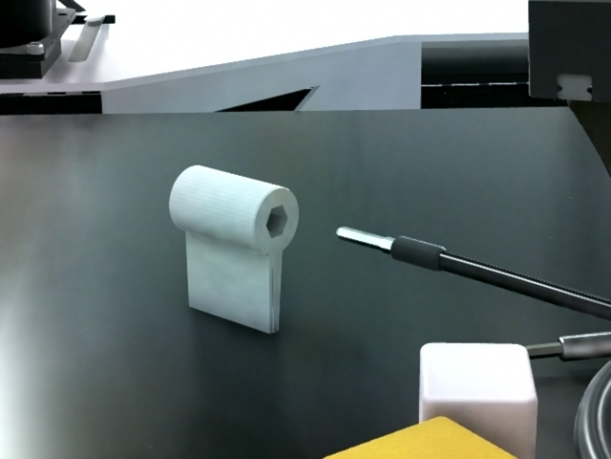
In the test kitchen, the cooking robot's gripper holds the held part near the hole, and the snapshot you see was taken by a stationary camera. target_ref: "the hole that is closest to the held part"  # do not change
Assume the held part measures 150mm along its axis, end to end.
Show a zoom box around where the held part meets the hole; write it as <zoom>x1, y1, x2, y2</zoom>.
<zoom>200, 130, 410, 340</zoom>
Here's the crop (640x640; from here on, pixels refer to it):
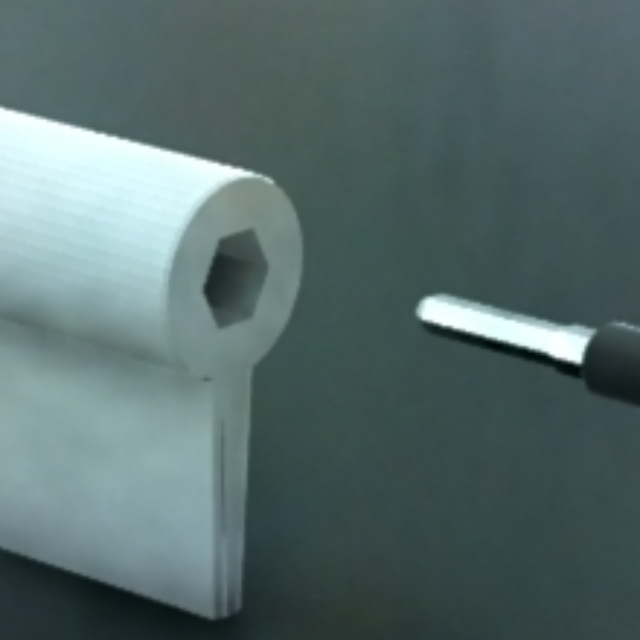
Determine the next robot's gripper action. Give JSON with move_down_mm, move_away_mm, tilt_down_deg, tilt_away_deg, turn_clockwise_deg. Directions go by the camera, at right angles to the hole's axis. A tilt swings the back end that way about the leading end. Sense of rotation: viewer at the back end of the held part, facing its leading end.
{"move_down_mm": 1.8, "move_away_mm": 0.0, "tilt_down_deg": 0, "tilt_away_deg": 0, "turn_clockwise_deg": 0}
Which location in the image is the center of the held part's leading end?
(424, 310)
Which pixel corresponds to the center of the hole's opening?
(235, 278)
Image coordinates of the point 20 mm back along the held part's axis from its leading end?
(596, 357)
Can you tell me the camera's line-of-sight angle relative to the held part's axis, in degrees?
54°
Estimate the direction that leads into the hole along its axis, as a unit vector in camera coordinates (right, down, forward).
[-0.77, -0.21, 0.60]
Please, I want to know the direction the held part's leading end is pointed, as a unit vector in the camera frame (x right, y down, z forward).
[-0.77, -0.21, 0.60]
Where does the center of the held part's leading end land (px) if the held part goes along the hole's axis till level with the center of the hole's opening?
(240, 260)
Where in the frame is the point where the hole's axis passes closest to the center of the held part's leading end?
(419, 329)
